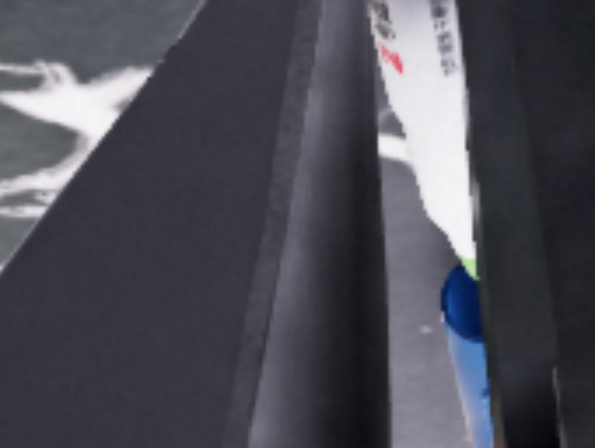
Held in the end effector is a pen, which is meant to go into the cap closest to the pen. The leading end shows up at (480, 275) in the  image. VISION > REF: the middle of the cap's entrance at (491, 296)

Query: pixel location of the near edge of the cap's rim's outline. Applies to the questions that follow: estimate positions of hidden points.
(500, 336)
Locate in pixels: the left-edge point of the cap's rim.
(447, 307)
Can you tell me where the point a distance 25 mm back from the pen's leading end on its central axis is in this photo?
(456, 153)
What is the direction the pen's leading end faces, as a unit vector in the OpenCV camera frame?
[0.08, 0.61, 0.79]
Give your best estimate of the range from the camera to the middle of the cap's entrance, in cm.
27.4 cm
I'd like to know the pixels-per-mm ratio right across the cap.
9.6
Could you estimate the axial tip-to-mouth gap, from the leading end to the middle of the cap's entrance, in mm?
10
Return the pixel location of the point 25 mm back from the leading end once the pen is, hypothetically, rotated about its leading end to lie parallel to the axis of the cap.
(451, 148)
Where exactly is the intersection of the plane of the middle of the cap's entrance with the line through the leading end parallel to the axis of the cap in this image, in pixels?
(490, 319)
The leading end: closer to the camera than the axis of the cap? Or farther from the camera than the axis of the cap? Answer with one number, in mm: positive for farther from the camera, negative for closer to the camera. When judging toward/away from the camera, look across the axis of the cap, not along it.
-3
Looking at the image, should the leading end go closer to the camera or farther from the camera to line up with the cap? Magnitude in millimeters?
3 mm farther
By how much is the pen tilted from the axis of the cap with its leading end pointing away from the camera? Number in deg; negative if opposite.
1.6
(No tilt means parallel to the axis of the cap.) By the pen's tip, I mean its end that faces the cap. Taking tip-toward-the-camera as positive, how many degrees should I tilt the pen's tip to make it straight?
1.6 degrees
